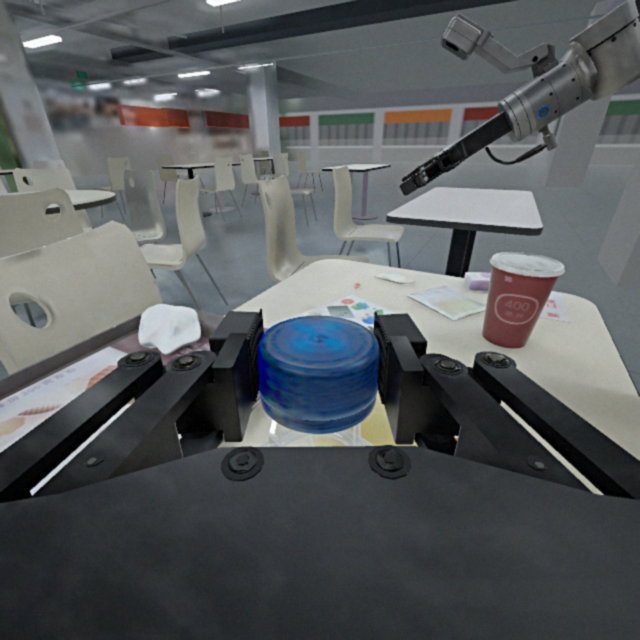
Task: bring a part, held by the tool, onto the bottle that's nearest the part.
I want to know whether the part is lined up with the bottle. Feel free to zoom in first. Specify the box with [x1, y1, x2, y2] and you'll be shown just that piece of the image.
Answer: [210, 330, 410, 530]
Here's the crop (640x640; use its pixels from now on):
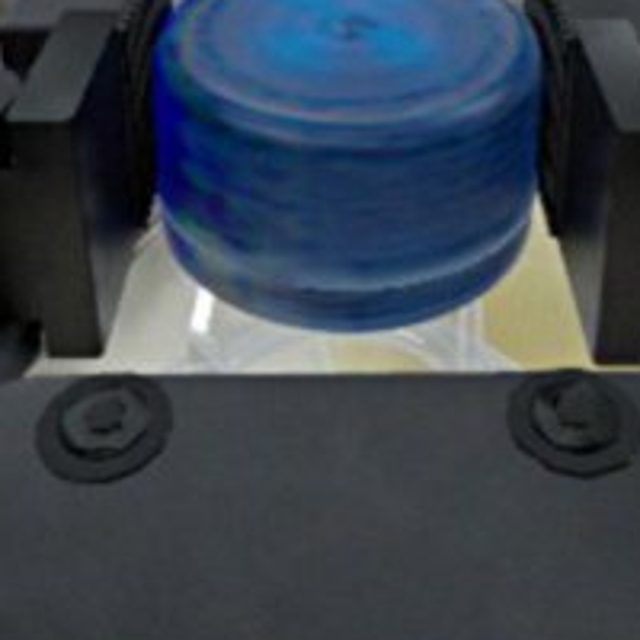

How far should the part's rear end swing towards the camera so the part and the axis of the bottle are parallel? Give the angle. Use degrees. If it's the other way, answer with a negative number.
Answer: 3

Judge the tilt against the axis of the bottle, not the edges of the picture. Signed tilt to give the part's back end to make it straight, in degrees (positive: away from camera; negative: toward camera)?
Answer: -3°

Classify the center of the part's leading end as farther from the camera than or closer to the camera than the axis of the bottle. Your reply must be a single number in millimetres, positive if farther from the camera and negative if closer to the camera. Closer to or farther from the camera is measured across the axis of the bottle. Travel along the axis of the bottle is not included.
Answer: 3.6

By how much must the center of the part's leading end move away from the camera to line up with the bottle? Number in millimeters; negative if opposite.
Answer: -3.6
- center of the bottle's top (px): (339, 298)
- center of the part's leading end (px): (345, 202)
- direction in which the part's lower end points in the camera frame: [-0.02, 0.91, 0.42]
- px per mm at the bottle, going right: 11.6
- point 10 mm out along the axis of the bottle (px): (338, 208)
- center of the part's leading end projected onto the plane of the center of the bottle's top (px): (346, 267)
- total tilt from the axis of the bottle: 3°
